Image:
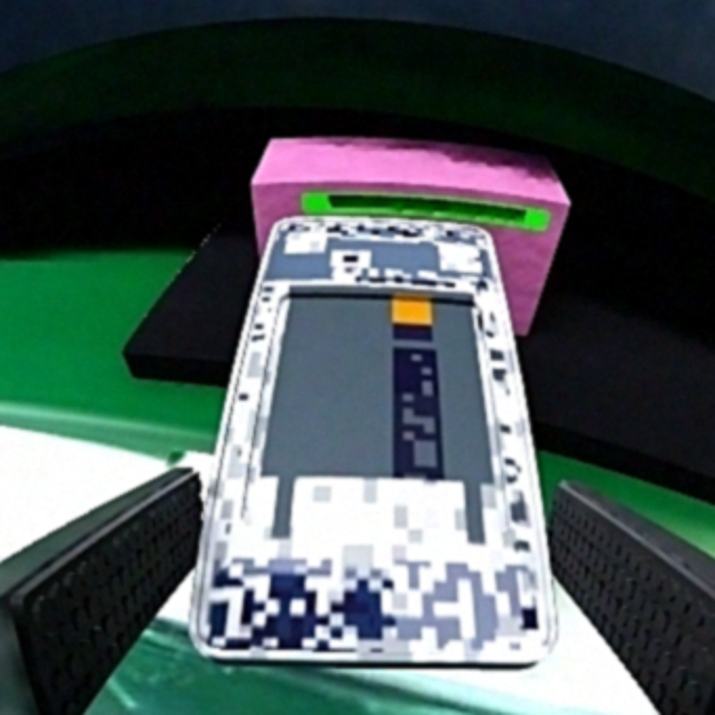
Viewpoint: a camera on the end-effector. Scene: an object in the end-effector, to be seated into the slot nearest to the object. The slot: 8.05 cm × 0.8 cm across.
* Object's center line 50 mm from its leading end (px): [380, 300]
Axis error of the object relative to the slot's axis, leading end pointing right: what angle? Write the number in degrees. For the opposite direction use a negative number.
0.1
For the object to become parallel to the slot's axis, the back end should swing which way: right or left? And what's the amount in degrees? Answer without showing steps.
Right, 0.1°
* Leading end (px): [382, 225]
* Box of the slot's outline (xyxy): [327, 194, 526, 225]
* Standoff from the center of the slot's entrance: 23 mm
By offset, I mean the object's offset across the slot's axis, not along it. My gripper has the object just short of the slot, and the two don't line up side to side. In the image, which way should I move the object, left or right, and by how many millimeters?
Right, 18 mm
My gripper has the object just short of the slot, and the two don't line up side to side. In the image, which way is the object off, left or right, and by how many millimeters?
Left, 18 mm
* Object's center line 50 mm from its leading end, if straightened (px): [380, 300]
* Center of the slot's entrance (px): [427, 206]
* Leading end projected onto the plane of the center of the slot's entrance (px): [383, 199]
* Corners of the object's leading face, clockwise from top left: [284, 216], [480, 226], [477, 240], [285, 231]
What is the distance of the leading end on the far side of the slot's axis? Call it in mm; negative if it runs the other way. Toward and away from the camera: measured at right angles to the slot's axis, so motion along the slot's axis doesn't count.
-4
